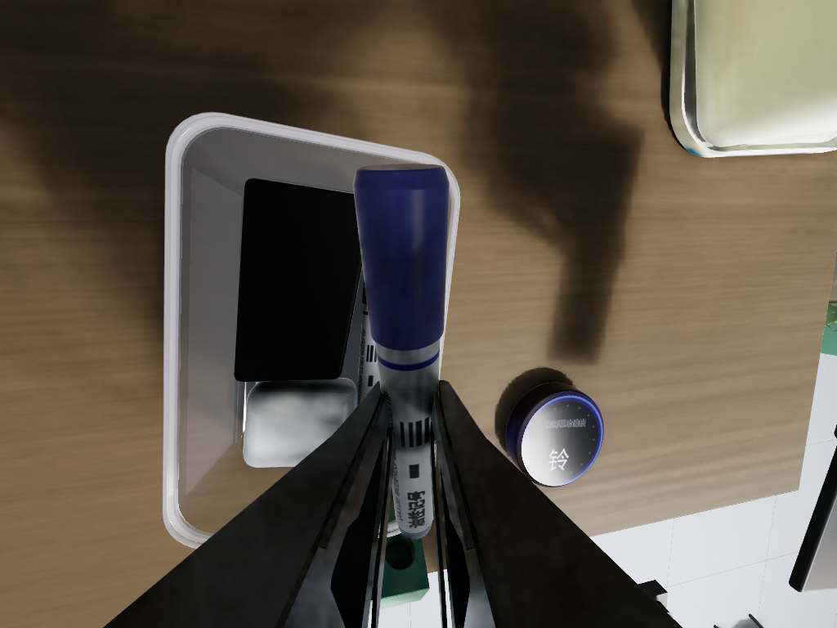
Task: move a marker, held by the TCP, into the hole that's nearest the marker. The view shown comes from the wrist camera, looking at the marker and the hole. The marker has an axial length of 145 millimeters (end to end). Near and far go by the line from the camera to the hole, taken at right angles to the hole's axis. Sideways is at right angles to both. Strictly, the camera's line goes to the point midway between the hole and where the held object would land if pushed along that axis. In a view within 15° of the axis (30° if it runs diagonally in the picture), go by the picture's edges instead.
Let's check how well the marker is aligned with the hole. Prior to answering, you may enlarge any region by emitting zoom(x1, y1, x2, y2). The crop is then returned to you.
zoom(330, 430, 510, 610)
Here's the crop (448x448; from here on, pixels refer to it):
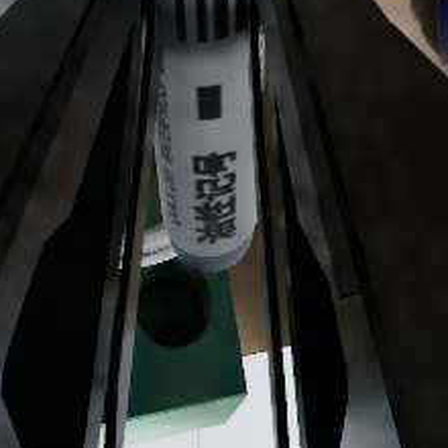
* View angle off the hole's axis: 16 deg
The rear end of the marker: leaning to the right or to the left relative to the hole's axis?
Left
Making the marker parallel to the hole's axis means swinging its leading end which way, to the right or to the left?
Left
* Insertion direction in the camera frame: [-0.18, 0.79, 0.58]
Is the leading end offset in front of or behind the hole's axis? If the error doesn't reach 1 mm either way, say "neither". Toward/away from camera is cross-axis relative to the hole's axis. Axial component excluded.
In front
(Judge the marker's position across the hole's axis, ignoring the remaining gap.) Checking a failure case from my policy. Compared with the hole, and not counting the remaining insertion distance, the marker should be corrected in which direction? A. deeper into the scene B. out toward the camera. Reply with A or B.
A
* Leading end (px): [211, 229]
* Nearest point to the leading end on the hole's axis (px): [214, 210]
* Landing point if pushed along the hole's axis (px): [171, 319]
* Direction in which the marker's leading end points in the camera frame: [0.02, 0.86, 0.52]
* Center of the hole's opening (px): [174, 302]
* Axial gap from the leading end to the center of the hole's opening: 53 mm
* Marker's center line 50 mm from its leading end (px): [203, 63]
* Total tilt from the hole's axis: 12 deg
